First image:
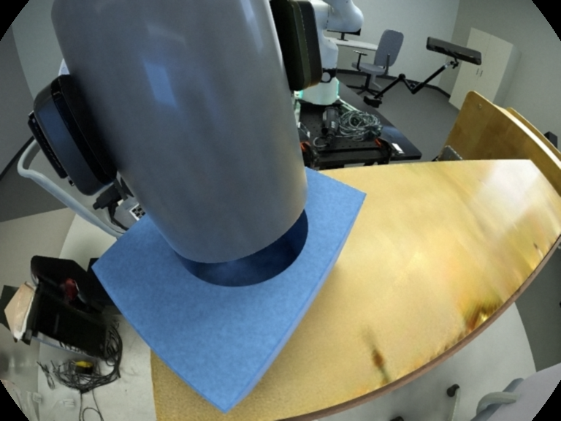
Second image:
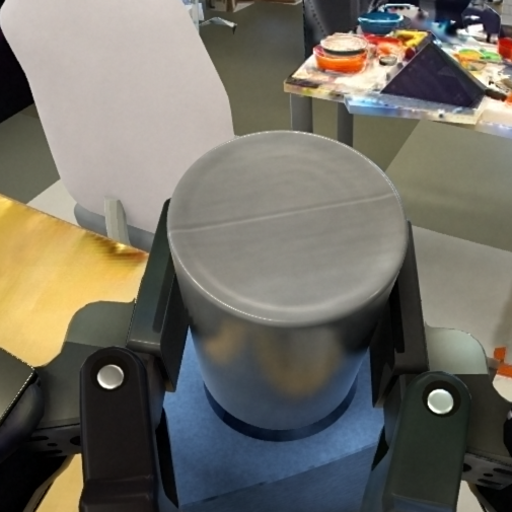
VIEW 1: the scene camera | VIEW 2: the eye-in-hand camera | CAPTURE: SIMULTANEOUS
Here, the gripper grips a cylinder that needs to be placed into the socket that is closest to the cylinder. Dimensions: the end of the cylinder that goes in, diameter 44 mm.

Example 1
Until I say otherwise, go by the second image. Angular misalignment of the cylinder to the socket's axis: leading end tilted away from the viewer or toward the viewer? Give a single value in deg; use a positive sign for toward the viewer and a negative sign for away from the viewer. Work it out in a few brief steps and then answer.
If it were straight, the cylinder would be seen about 37° from end-on
It's seen about 23° from end-on
Its rear end leans 37 - 23 = 14° toward the viewer, so its leading end points away from the viewer
Answer: -14

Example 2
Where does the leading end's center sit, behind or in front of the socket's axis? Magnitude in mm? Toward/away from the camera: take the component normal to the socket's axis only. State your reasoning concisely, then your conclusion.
The second image: leading end at (277, 354), socket at (279, 372)
The first image: leading end at (232, 201), socket at (237, 221)
Let g be the gap along the axis, d the offset away from the second image's camera, and s the offset to the right in the second image
s ≈ 0.2 mm
In the second image it looks 5.2 mm out along the axis: 0.57 g + 0.82 d = 5.2
In the first image it looks 5.9 mm out along the axis: 0.62 g - 0.69 d - 0.37 s = 5.9
Solving: g = 9.4 mm, d = -0.2 mm
Answer: In front, 0.2 mm

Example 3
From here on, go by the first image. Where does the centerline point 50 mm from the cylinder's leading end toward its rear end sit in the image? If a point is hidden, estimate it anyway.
(161, 24)

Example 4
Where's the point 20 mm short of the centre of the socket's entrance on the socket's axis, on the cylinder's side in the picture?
(228, 172)

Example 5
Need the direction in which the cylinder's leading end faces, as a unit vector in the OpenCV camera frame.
[0.21, 0.71, 0.67]

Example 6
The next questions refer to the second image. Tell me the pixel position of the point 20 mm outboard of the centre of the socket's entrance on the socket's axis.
(273, 329)

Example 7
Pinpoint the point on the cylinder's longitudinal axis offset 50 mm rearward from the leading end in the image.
(288, 253)

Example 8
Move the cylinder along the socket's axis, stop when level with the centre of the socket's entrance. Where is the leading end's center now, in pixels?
(280, 373)

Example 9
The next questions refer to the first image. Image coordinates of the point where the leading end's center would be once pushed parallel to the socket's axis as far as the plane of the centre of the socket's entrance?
(236, 221)
